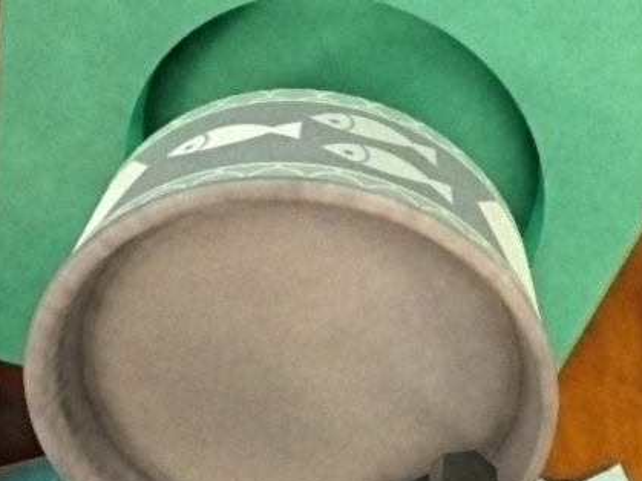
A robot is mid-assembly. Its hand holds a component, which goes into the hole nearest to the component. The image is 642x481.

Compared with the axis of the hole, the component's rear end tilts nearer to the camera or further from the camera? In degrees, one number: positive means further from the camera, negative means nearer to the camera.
-4
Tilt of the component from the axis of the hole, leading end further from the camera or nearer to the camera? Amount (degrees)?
4° further
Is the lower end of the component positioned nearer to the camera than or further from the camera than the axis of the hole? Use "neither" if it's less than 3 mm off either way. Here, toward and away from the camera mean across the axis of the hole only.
further
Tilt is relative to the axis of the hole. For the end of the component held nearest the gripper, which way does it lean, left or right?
right
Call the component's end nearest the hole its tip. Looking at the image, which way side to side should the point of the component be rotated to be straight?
Right
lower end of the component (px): (318, 302)
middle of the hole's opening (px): (341, 210)
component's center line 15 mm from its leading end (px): (311, 359)
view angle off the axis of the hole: 30°
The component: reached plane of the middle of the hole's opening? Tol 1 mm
no
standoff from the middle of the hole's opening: 18 mm
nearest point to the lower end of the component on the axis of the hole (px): (331, 271)
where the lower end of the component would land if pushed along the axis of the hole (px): (329, 241)
